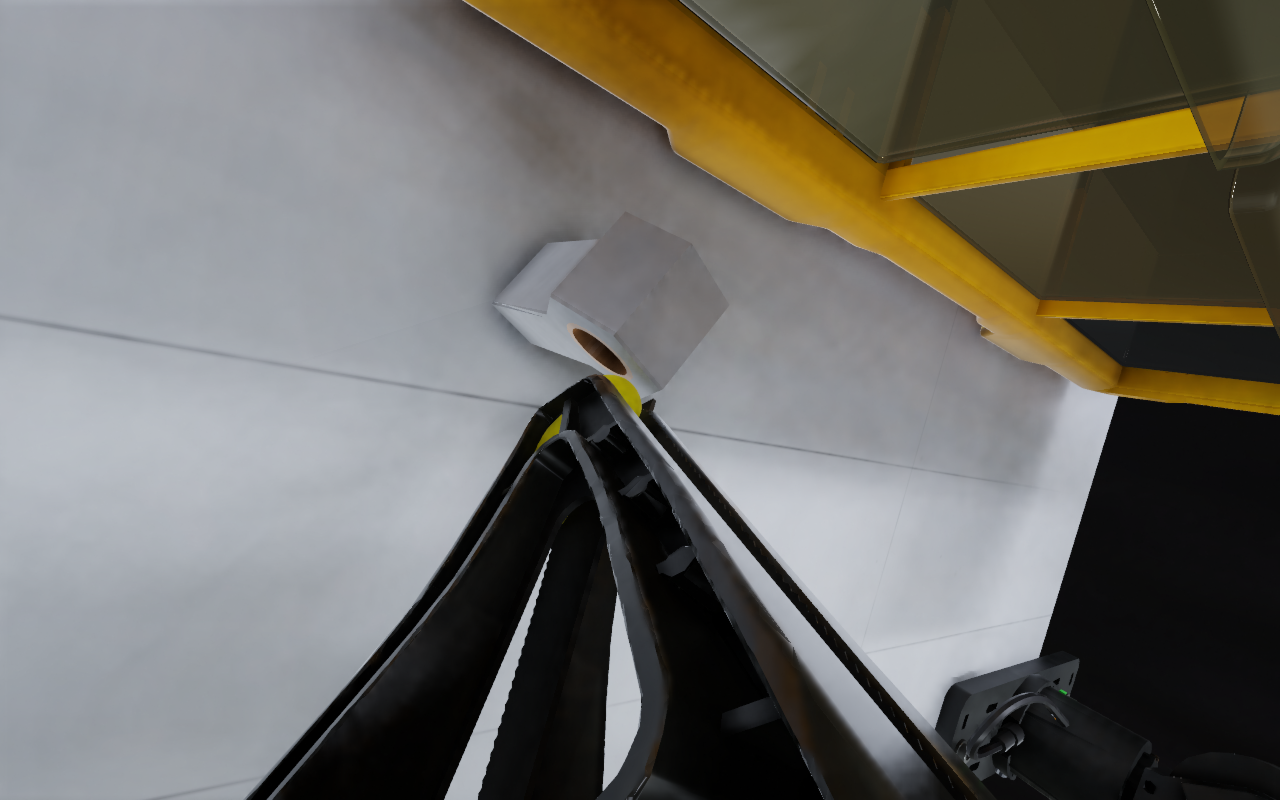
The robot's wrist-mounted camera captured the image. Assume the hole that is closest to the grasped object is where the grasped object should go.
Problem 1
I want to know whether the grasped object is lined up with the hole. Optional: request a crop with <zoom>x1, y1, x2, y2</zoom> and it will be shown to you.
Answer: <zoom>500, 240, 730, 470</zoom>
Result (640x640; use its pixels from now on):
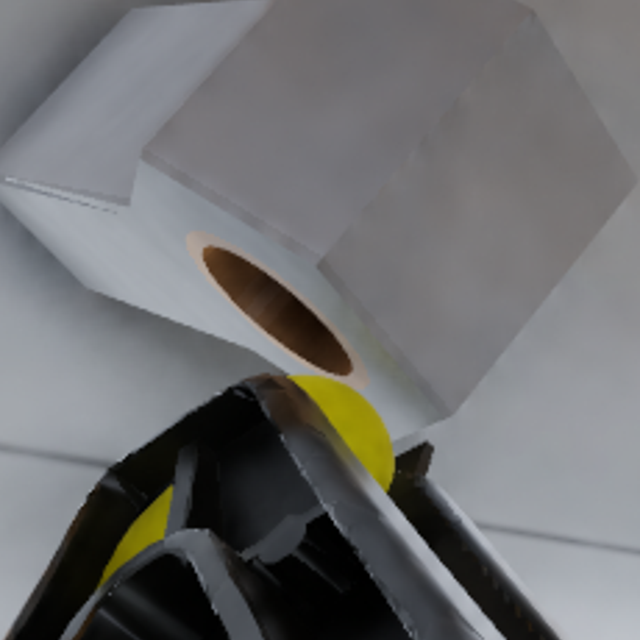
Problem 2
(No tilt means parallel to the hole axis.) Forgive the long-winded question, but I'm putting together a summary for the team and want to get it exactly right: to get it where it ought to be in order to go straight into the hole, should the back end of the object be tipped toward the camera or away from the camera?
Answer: Toward
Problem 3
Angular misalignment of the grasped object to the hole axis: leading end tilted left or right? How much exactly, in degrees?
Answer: left, 1°
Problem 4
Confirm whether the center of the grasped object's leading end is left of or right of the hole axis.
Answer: right
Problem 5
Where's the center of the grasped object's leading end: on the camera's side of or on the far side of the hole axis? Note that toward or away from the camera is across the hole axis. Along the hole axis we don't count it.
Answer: camera's side
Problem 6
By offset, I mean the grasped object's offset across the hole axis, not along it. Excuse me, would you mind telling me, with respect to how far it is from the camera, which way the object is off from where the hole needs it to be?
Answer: Too near the camera
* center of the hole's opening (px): (276,312)
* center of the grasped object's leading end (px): (358,395)
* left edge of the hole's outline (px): (201,250)
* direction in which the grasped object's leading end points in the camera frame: [0.60, -0.77, 0.19]
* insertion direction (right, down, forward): [0.61, -0.76, 0.22]
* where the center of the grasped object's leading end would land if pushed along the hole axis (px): (381,367)
